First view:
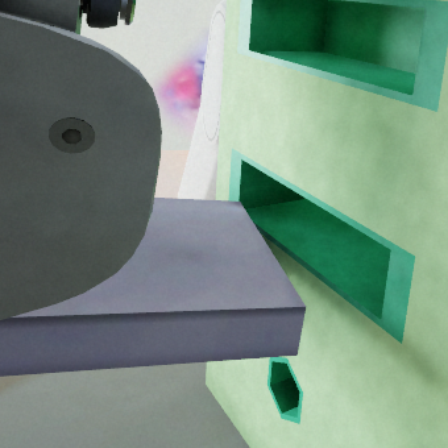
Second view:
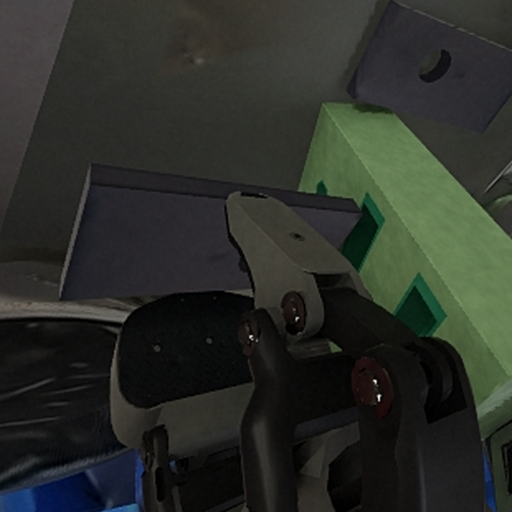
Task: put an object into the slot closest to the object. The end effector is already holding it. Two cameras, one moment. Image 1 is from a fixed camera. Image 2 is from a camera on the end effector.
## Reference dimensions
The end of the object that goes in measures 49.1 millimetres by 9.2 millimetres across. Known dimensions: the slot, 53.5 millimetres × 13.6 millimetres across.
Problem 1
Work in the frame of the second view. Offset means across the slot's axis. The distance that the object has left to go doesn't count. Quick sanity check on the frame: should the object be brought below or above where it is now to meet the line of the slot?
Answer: Below

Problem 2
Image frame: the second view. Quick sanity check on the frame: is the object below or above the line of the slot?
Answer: Above

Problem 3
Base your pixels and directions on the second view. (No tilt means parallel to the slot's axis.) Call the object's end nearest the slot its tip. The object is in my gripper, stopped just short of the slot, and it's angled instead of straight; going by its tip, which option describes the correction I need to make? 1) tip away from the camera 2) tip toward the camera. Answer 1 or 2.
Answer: 2

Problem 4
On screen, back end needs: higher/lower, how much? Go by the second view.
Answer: Lower, 5°

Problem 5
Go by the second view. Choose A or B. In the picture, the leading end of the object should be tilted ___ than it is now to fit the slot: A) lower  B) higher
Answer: B

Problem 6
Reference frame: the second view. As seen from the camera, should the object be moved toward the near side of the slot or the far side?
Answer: near

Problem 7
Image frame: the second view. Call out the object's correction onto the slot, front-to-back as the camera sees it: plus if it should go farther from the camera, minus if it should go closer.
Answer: -3.7 mm
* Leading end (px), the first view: (263, 264)
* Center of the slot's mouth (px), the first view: (299, 226)
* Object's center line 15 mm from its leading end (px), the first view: (190, 265)
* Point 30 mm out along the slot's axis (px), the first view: (161, 254)
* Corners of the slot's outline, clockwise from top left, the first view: (241, 159), (390, 249), (381, 320), (238, 210)
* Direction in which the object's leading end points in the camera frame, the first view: [0.92, 0.08, 0.38]
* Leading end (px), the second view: (331, 244)
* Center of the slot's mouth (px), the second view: (352, 255)
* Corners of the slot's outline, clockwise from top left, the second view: (364, 202), (379, 226), (342, 303), (331, 278)
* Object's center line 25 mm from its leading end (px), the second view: (286, 243)
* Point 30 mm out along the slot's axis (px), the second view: (290, 264)
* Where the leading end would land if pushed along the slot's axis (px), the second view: (346, 242)
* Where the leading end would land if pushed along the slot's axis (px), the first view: (295, 256)

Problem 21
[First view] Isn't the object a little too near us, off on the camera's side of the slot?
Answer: No
